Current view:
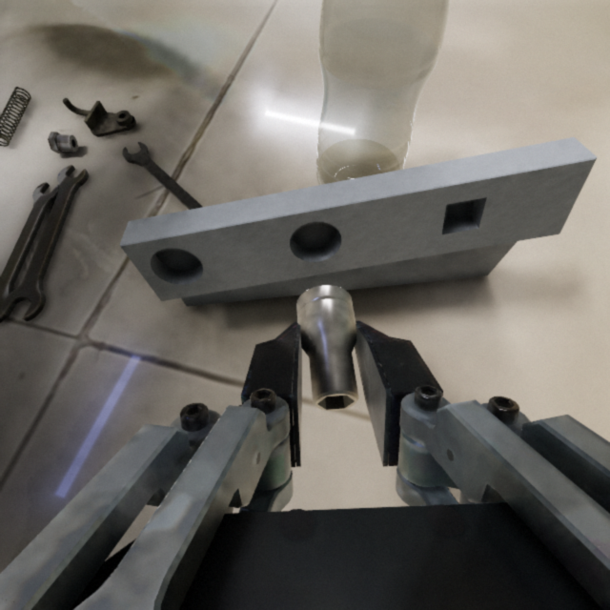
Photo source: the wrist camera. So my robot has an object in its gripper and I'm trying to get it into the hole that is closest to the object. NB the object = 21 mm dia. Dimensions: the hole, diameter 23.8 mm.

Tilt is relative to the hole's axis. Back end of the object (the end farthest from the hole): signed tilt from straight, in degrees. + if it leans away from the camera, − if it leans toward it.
2°
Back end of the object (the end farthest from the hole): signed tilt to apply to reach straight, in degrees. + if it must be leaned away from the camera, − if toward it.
-2°
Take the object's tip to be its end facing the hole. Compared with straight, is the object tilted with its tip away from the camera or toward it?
It's tilted with its tip toward the camera.
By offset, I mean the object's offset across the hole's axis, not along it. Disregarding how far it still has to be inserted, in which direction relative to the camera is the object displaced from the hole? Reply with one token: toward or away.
toward
